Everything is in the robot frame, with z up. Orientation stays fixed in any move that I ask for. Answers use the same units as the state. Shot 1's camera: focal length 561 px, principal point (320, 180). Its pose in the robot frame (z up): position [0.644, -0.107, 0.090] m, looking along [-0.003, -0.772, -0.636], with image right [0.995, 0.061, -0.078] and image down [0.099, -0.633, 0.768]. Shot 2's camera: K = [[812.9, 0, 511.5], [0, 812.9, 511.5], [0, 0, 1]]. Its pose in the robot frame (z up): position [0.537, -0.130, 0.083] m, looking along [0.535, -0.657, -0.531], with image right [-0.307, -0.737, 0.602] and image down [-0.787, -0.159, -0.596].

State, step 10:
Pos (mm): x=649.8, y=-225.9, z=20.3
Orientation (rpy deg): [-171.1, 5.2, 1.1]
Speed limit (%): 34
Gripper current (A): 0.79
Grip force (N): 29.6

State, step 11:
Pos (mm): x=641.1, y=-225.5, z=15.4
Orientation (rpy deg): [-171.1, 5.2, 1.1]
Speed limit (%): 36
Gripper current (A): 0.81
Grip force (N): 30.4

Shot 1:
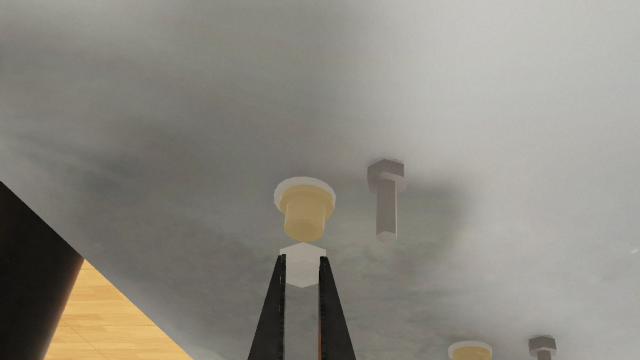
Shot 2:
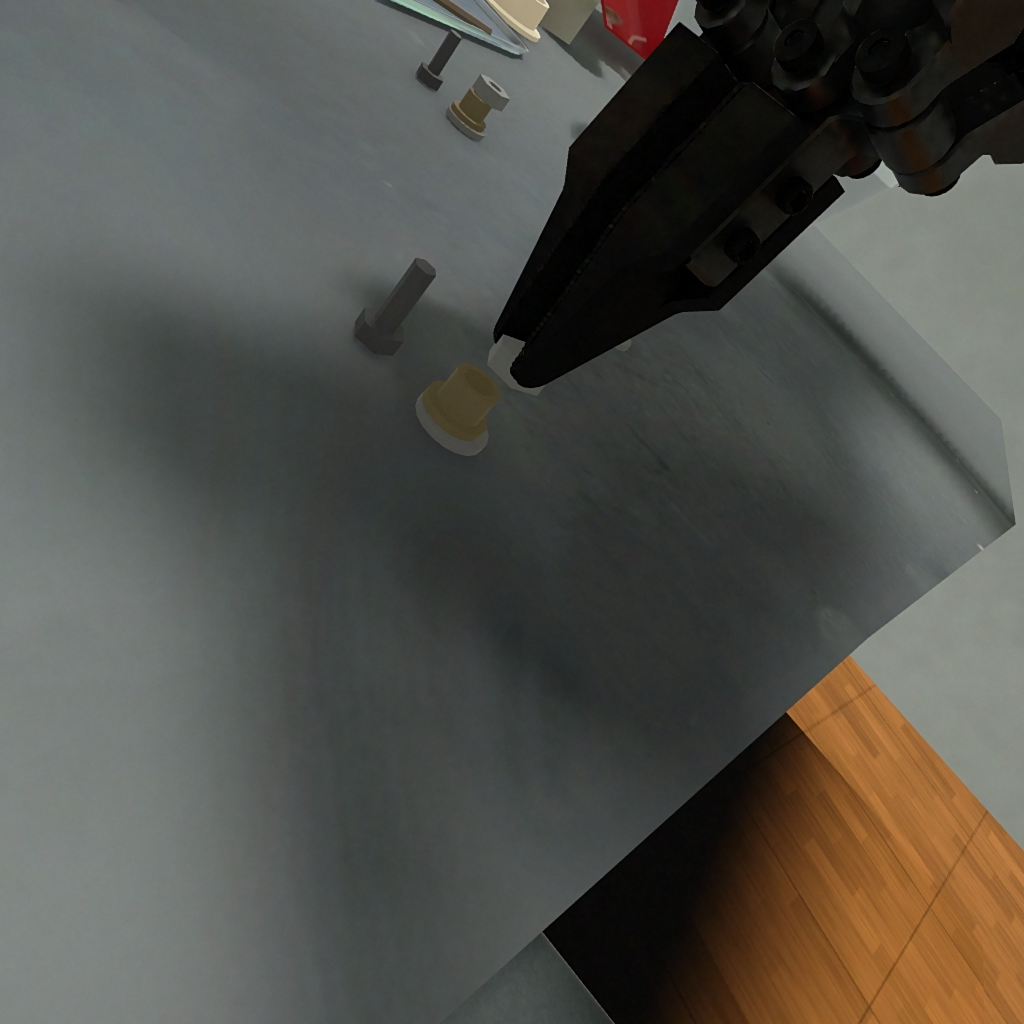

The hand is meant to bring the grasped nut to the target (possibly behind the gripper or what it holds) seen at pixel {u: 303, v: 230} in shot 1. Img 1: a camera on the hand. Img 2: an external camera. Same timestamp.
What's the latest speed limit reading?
36%

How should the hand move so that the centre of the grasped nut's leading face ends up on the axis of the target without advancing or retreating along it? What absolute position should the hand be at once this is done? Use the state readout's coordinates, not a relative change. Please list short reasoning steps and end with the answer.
Now at x=641.1, y=-225.5, z=15.4
Move by x=-0.3, y=5.2, z=0.0
x: 641.1 - 0.3 = 640.8
y: -225.5 + 5.2 = -220.3
z: 15.4 + 0.0 = 15.4
So: x=640.8, y=-220.3, z=15.4
